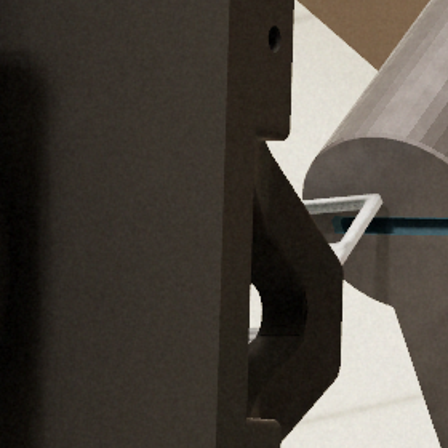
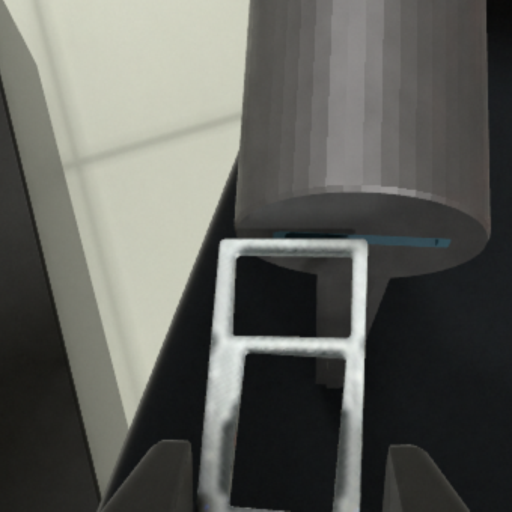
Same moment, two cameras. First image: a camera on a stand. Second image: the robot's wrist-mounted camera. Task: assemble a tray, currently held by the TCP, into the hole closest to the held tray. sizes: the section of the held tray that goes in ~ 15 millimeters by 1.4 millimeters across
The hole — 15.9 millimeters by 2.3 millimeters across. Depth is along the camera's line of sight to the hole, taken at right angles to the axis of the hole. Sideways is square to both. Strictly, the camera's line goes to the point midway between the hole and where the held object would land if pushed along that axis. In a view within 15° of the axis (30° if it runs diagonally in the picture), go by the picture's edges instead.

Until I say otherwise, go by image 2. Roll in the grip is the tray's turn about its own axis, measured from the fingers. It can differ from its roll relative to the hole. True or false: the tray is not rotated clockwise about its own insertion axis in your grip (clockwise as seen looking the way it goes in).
True

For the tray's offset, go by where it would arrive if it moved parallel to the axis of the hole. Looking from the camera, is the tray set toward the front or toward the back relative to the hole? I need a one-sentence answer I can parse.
It is set toward the front.

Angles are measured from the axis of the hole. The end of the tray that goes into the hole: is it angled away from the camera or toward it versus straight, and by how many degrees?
Toward the camera, 2°

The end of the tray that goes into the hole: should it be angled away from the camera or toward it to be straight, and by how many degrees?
Away from the camera, 2°

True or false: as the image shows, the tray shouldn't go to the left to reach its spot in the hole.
True

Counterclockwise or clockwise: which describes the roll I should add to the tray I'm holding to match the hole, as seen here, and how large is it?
Clockwise, 6°.

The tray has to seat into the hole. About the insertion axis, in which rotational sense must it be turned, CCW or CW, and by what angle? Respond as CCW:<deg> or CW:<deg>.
CW:6

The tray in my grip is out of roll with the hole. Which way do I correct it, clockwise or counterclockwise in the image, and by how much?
Clockwise, by 6°.
